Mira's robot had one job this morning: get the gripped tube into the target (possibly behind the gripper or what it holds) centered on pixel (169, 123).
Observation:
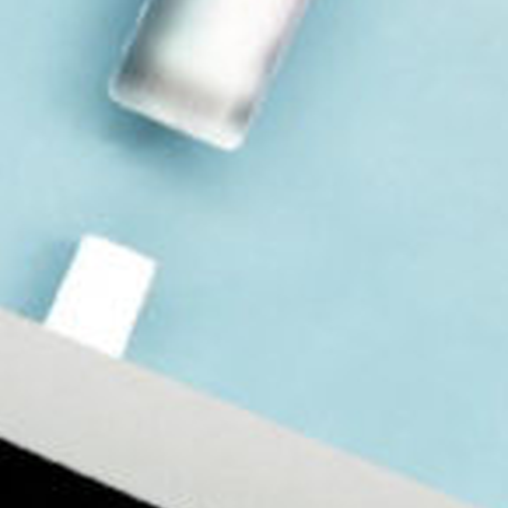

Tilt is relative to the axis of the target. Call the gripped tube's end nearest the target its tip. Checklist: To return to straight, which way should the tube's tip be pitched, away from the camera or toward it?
The tip should be pitched 8° toward the camera.
